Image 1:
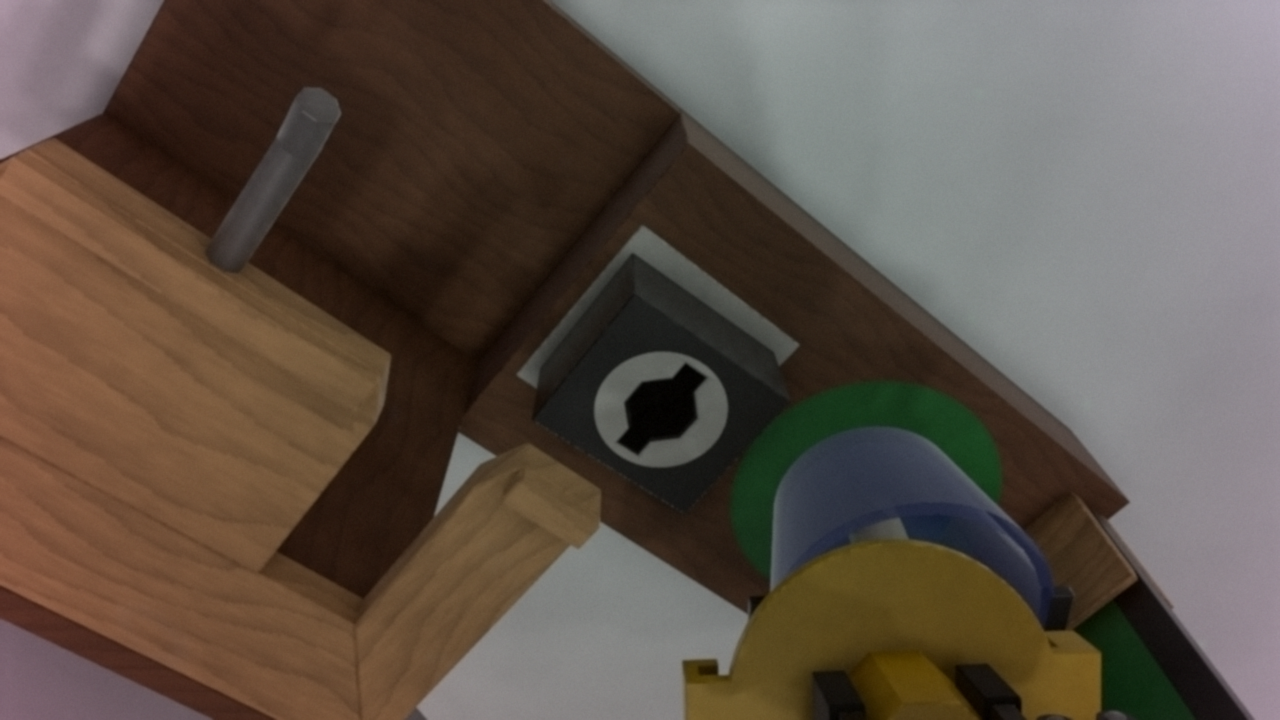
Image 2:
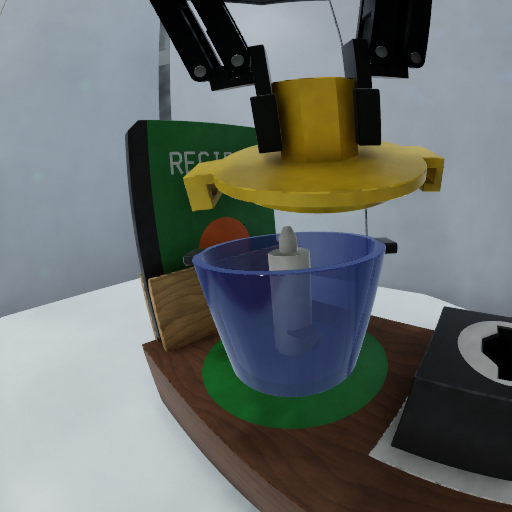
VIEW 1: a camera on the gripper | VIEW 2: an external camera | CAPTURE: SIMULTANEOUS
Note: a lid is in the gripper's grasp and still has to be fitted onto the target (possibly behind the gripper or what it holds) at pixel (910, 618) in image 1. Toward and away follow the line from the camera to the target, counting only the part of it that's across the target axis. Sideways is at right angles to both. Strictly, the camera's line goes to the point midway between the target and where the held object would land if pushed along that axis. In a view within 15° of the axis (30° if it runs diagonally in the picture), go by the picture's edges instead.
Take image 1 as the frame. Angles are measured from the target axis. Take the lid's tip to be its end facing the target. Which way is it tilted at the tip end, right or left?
left

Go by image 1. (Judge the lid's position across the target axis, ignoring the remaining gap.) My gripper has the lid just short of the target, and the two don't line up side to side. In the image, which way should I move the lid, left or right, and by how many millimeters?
Right, 12 mm

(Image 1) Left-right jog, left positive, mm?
-12 mm

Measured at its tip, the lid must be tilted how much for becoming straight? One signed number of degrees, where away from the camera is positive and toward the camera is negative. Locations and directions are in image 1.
-21°
